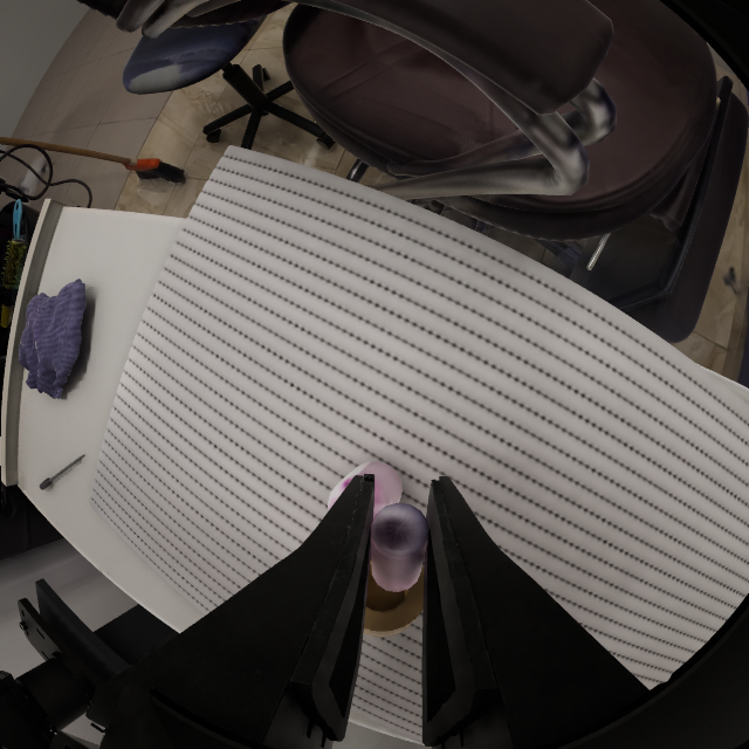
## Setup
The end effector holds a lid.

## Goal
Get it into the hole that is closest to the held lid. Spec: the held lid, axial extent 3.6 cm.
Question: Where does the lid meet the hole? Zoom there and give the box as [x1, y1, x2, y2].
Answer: [310, 490, 480, 660]
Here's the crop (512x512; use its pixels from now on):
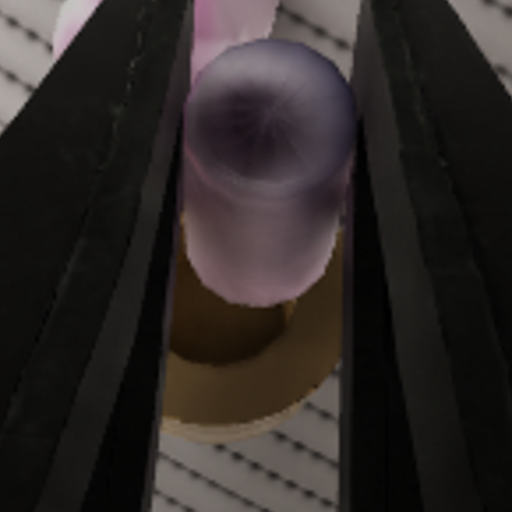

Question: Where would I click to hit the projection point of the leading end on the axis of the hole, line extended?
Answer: (219, 228)

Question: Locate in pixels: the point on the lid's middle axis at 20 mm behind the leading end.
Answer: (265, 178)

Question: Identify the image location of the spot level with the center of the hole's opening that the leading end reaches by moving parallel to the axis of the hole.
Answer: (248, 297)

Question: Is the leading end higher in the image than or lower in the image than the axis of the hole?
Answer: Lower

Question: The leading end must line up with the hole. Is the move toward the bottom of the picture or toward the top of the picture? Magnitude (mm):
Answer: Up, 1.1 mm

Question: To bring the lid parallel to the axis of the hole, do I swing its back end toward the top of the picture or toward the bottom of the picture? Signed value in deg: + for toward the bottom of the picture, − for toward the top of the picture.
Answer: 2

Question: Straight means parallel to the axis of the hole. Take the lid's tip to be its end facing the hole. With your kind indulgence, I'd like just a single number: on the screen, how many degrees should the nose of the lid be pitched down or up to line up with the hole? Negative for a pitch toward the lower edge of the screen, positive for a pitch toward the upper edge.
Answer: +2°

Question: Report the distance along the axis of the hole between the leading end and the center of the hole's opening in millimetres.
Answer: Unclear when looking along the axis: roughly 20 to 37 mm. A look from the side would help.

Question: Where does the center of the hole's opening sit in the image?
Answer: (217, 290)

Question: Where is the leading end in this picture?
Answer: (259, 237)

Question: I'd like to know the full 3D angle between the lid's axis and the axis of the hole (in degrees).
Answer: 2°
